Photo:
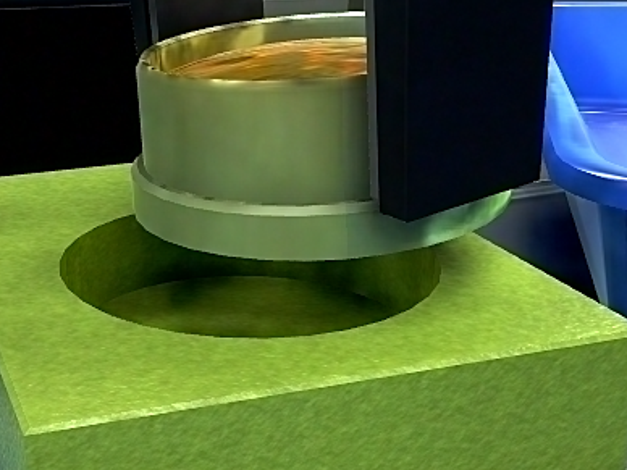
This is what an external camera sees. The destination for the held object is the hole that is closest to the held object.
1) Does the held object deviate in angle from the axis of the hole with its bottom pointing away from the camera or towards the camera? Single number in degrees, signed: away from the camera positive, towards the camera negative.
1
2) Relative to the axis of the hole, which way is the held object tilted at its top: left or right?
left
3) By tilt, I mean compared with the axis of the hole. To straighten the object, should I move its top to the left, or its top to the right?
Top to the right
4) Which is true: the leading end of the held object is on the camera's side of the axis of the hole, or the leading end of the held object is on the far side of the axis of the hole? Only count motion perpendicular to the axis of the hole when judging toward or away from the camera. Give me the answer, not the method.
far side
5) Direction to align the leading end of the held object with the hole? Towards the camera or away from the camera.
towards
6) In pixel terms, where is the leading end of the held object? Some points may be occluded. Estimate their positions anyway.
(316, 198)
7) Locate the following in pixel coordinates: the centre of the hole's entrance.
(246, 258)
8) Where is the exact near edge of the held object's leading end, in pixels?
(320, 267)
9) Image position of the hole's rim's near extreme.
(237, 338)
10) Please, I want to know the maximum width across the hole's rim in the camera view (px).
380 px
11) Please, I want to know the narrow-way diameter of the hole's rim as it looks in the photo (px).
137 px
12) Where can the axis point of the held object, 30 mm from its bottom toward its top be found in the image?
(312, 48)
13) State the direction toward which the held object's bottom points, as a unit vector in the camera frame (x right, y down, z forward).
[0.10, 0.91, 0.41]
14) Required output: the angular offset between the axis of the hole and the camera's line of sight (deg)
69°
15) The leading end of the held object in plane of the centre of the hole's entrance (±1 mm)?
no
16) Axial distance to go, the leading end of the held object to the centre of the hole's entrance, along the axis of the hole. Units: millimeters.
9.6 mm
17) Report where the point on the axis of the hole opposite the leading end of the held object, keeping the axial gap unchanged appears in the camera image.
(247, 212)
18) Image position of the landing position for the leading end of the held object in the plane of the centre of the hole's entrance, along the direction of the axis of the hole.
(314, 243)
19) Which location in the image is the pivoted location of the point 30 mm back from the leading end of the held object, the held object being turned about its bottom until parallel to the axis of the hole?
(323, 47)
